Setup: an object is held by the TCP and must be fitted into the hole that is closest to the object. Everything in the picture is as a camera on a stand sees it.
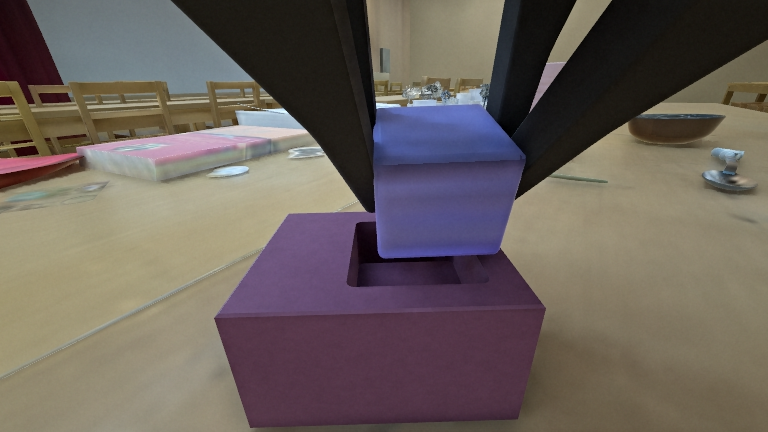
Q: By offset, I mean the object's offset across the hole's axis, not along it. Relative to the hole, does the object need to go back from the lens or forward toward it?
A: Forward toward the lens, 5.0 mm.
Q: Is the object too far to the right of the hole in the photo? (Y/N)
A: Y
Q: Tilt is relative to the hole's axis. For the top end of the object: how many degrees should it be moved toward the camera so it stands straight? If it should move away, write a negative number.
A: -14.6°
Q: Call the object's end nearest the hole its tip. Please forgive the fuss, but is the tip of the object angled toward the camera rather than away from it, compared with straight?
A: No
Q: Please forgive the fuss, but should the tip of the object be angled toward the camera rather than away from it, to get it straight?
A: Yes
